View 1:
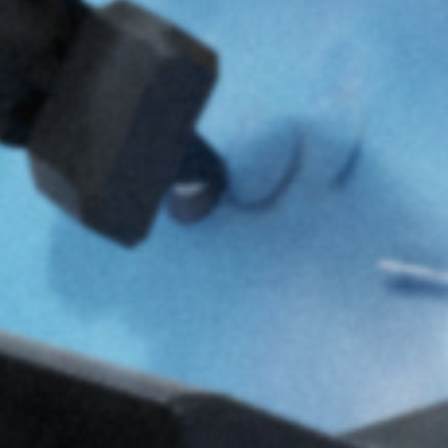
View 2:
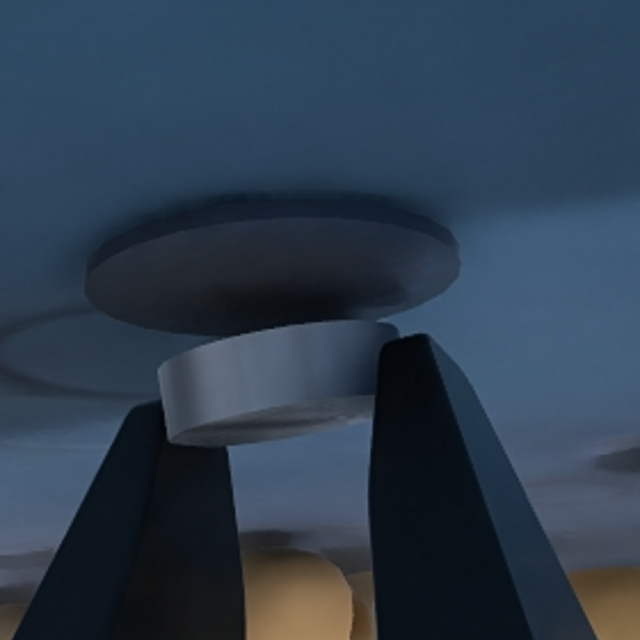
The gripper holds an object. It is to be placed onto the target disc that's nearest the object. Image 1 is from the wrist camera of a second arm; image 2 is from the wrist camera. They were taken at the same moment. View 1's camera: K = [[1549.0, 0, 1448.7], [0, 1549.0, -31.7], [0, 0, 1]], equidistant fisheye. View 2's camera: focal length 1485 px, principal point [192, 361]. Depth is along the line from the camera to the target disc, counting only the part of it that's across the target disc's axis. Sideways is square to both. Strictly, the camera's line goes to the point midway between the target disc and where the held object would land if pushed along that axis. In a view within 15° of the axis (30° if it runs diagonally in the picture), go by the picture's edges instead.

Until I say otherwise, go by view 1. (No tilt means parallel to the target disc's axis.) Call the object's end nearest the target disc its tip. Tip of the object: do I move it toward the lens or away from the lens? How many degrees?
Away from the lens, 4°

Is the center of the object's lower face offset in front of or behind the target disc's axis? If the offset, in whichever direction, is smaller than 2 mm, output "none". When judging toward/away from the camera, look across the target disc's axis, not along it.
none

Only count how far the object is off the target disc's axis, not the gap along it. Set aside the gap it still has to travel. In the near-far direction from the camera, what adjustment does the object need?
Move it farther from the camera.

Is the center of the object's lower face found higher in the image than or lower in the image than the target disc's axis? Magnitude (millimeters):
Higher, 5 mm

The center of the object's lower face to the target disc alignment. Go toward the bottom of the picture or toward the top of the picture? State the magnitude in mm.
Down, 5 mm

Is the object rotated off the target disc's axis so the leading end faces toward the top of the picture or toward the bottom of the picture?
Down

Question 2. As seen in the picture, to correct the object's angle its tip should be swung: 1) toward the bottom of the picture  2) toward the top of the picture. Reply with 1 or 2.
2

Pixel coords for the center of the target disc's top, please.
[193, 184]

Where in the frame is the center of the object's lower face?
[195, 170]

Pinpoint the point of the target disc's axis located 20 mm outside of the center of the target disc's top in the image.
[161, 156]

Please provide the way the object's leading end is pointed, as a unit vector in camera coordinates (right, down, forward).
[-0.01, 0.68, 0.73]

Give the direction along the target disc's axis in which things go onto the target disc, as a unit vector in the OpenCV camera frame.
[-0.03, 0.58, 0.81]

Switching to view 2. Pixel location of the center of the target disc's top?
[271, 285]

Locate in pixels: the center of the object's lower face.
[277, 352]

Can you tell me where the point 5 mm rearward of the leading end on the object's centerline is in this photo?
[288, 411]

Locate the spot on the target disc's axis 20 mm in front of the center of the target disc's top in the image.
[287, 534]

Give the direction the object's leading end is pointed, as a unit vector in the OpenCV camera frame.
[-0.16, -0.97, 0.19]

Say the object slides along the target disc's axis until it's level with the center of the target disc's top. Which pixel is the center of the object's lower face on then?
[274, 302]

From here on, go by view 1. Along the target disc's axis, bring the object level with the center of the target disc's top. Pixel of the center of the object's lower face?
[202, 176]
